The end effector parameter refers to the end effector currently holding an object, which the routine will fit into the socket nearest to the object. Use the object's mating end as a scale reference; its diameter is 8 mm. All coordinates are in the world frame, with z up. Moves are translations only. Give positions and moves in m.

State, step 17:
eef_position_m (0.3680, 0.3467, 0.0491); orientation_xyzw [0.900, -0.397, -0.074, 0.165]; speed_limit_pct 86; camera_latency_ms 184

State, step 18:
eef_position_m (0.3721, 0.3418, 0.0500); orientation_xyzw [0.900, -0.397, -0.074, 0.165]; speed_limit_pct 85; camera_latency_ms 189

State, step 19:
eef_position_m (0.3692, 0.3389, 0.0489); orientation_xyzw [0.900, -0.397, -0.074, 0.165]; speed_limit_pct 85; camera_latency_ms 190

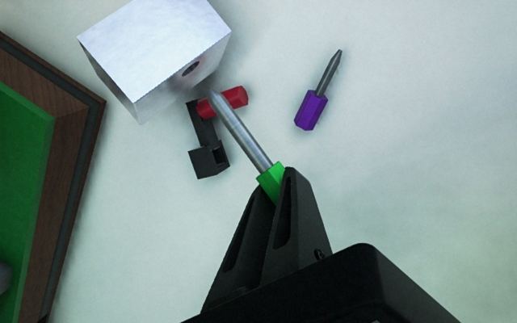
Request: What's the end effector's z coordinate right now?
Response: 0.0489
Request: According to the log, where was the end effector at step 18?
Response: (0.3721, 0.3418, 0.0500)
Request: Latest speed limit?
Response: 85%
